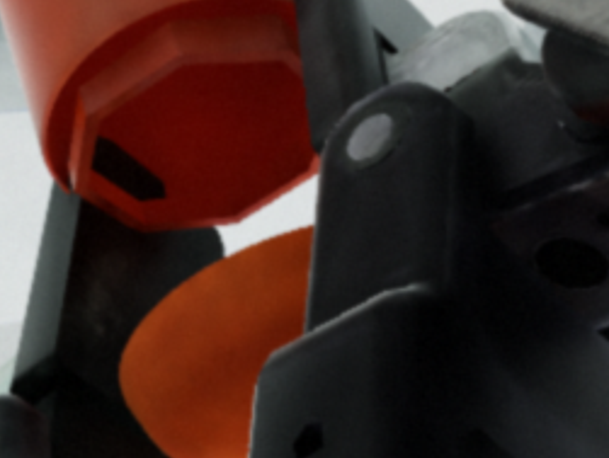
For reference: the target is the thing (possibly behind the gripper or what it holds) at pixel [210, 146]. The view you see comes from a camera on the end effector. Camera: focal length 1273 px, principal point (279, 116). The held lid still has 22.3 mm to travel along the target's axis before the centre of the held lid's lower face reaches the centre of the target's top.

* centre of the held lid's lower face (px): (300, 328)
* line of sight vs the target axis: 51.5°
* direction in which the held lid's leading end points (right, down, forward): [-0.28, -0.74, 0.61]
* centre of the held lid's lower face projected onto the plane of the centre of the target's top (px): (240, 153)
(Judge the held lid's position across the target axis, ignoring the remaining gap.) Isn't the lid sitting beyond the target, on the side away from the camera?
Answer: Yes
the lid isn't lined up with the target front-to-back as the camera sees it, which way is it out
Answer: back, away from the camera
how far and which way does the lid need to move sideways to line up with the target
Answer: 2.7 mm left
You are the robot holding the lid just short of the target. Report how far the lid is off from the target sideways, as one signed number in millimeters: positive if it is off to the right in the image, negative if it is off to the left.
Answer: +2.7 mm
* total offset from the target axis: 3.9 mm
